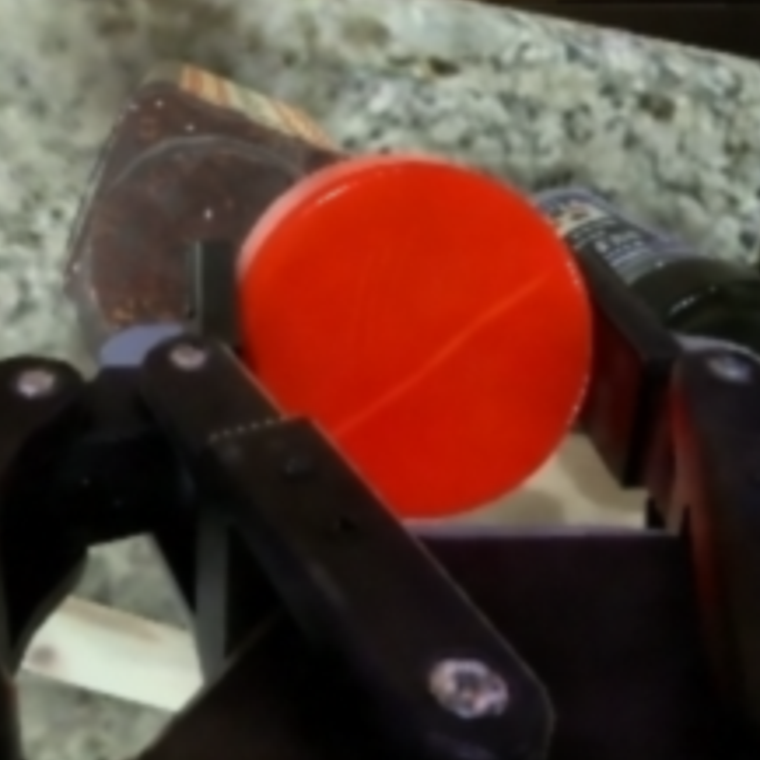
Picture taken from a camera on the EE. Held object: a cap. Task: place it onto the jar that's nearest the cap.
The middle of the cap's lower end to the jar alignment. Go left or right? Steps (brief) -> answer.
Leading end at [387, 315], jar at [214, 297]
Gap along the axis ≈ 5.9 mm
Pushed straight on, it lands at [381, 305]
Its miss has a component of 158.7 px right
Scale that way ≈ 5.61 px/mm
Offset = 158.7 / 5.61 = 28.3 mm
=> Left
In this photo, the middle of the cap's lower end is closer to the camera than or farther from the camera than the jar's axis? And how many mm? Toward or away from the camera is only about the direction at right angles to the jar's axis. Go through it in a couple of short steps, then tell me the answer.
Leading end at [387, 315], jar at [214, 297]
Gap along the axis ≈ 5.9 mm
Pushed straight on, it lands at [381, 305]
Its miss has a component of 53.3 px farther from the camera
Scale that way ≈ 5.38 px/mm
Offset = 53.3 / 5.38 = 9.9 mm
=> Farther, 9.9 mm
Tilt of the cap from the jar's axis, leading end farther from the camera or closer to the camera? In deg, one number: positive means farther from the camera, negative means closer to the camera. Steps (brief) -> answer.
If it were straight, the cap would be seen about 21° from end-on
It's seen about 16° from end-on
Its rear end leans 21 - 16 = 5° closer to the camera, so its leading end points farther from the camera
=> 5
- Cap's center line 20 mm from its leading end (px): [410, 343]
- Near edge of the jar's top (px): [173, 162]
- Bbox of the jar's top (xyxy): [74, 158, 354, 429]
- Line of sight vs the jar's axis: 17°
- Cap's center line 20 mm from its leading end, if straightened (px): [410, 357]
